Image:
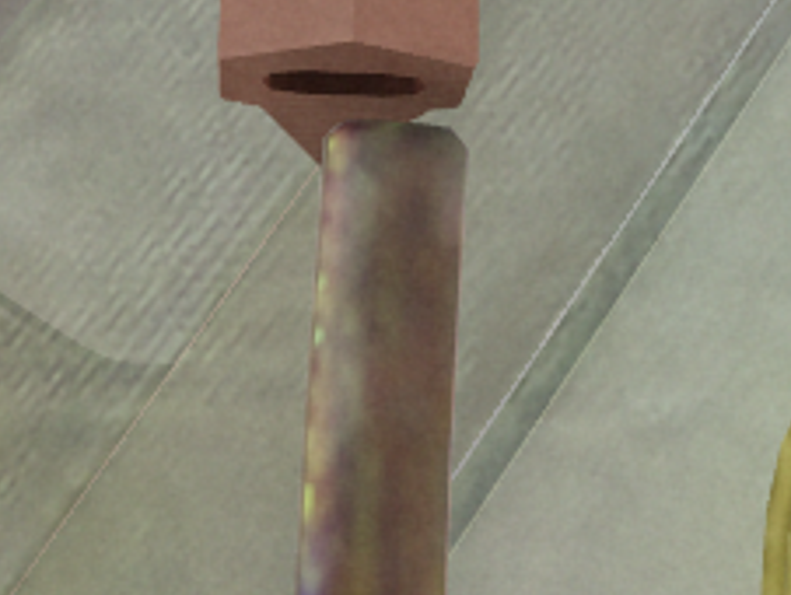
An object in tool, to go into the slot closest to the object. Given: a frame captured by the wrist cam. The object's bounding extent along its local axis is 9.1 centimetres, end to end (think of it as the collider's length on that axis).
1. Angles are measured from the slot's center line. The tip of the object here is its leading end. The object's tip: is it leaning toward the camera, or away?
toward
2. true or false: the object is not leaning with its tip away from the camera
true
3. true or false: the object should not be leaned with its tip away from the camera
false
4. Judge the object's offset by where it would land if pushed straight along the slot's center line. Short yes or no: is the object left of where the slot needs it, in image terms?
No
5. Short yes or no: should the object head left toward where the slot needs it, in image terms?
Yes
